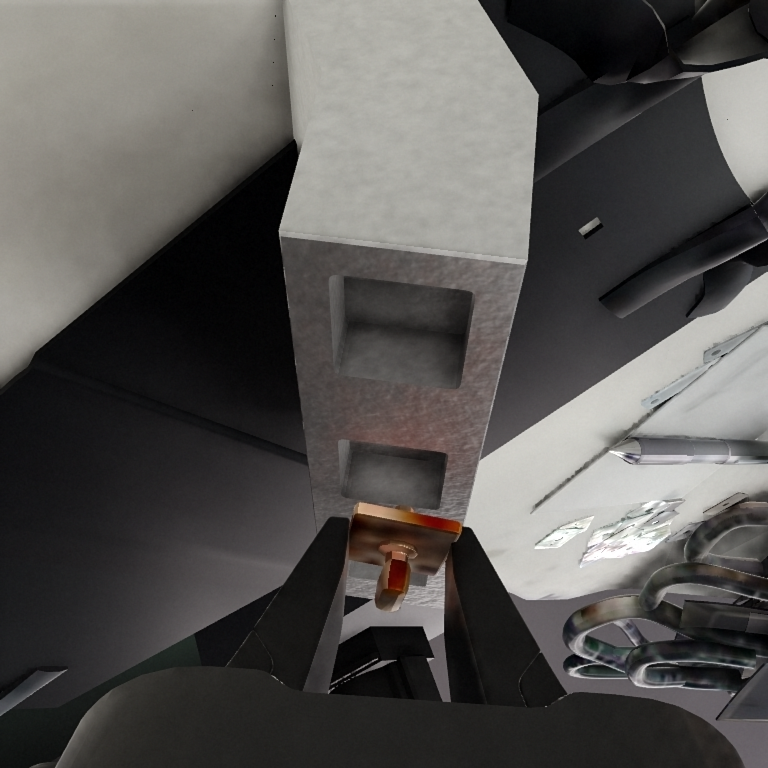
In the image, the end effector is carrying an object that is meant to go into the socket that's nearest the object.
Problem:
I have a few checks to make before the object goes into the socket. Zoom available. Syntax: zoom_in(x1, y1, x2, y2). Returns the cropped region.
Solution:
zoom_in(270, 390, 540, 660)
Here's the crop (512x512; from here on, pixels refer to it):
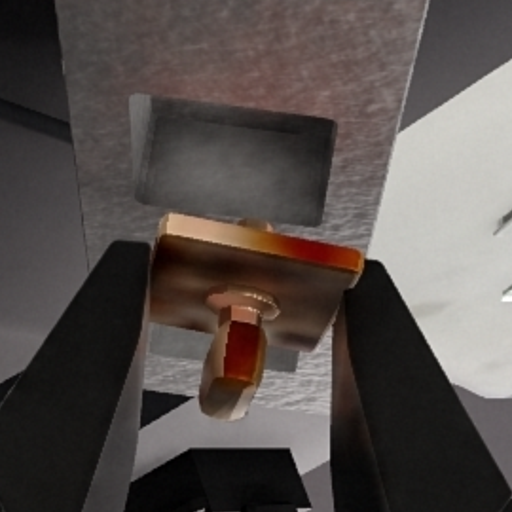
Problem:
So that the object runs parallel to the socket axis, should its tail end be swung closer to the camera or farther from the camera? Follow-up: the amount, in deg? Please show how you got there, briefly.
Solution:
If it were straight, the object would be seen about 66° from end-on
It's seen about 66° from end-on
Its tail end leans 66 - 66 = 0°
Final answer: 0°
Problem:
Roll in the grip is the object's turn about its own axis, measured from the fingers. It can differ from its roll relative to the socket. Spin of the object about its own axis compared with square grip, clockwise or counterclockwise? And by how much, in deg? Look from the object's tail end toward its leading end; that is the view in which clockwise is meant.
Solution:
6° clockwise
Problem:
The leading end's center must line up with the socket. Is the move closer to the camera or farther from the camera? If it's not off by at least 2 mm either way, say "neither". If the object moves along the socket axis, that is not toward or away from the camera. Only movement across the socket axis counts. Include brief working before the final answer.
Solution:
Leading end at (254, 226), socket at (230, 164)
Gap along the axis ≈ 6.3 mm
Pushed straight in, it lands at (261, 171)
Its miss has a component of 2.4 px farther from the camera
Scale that way ≈ 4.2 px/mm
Offset = 2.4 / 4.2 = 0.6 mm
Final answer: neither
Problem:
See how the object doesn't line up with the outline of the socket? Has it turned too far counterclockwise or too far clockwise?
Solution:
clockwise
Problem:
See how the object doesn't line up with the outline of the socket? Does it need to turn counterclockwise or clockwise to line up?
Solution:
counterclockwise
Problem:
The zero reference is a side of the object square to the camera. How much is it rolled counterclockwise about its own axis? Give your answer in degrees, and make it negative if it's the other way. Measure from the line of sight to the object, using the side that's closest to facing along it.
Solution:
-5
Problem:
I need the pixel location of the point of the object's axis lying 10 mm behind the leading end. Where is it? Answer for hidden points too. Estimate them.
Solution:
(240, 316)
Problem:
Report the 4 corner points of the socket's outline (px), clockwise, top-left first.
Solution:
(128, 91), (339, 119), (320, 228), (135, 203)
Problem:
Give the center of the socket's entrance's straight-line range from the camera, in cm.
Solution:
17.4 cm
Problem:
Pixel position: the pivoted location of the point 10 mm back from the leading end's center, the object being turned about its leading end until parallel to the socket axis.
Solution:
(241, 316)
